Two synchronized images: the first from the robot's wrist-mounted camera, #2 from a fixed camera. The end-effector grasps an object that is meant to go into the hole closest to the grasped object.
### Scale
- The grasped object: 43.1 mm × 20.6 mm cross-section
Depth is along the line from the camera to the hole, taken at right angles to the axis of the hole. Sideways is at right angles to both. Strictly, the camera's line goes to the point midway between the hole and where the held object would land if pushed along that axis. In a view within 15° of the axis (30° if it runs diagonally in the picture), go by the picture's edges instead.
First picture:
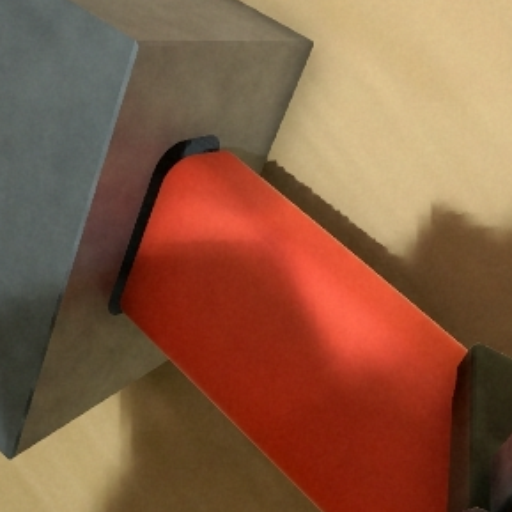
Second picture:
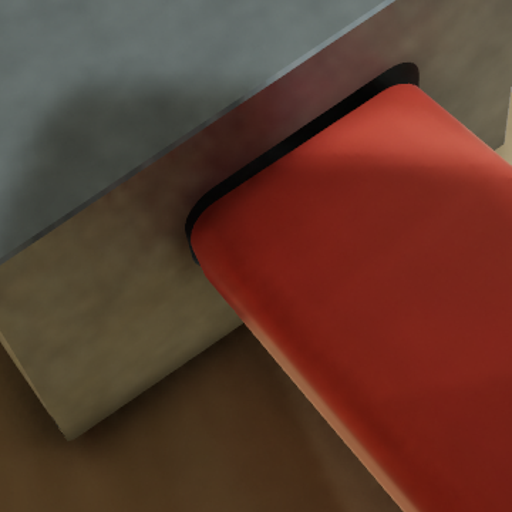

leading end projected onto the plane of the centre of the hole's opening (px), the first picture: (168, 228)
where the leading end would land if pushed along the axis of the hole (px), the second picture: (301, 175)
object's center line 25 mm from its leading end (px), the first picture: (253, 304)
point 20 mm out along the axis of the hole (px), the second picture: (391, 254)
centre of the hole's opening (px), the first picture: (164, 227)
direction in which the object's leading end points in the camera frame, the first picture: [-0.72, -0.58, 0.38]
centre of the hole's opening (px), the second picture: (304, 167)
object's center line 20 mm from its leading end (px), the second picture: (391, 266)

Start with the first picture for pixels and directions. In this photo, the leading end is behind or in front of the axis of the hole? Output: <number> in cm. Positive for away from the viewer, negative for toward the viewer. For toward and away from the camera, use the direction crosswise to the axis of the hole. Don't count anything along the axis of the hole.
+0.2

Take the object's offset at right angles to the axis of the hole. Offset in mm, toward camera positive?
-2 mm

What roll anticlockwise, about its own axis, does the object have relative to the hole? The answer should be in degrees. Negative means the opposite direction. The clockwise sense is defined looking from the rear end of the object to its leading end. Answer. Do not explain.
+2.6

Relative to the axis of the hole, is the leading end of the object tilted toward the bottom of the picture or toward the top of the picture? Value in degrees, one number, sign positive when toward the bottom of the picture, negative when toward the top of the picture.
-6.6
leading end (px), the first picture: (175, 233)
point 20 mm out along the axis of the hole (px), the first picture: (235, 276)

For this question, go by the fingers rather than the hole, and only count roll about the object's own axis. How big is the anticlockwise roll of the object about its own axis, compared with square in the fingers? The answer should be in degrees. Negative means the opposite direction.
+1.1

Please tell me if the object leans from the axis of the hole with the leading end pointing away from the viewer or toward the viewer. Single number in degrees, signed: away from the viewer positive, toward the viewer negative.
+5.5

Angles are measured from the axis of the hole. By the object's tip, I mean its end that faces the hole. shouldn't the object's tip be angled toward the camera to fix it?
yes
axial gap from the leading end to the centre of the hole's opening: 0.2 cm
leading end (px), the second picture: (310, 184)

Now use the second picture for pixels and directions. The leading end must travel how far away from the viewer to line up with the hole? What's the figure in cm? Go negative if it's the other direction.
-0.1
